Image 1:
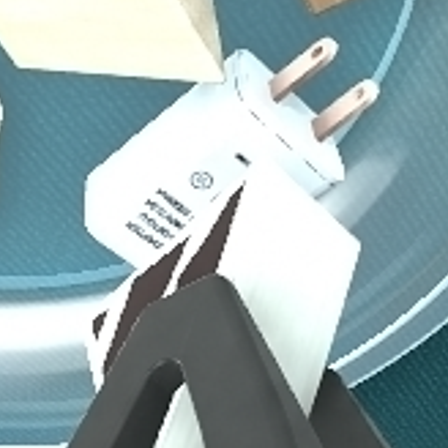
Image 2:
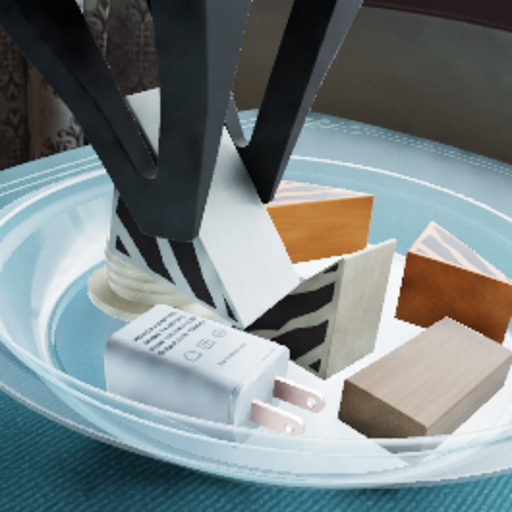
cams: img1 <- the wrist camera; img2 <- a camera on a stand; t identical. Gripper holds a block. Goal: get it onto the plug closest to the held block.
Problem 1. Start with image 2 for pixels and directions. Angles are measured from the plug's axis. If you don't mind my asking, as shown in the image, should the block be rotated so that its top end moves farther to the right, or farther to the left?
Its top end should move 9° farther to the left.
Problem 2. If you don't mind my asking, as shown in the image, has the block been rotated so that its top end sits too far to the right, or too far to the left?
Its top end sits 9° too far to the right.
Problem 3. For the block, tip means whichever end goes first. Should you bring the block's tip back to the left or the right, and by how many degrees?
The right, 9°
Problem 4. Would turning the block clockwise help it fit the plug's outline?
No.
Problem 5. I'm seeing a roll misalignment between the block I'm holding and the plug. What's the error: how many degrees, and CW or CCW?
3° CW
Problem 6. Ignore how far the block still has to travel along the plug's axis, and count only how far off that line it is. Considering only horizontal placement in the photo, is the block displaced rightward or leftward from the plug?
It's displaced rightward.
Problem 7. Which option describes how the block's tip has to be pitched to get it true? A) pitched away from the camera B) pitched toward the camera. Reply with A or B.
B
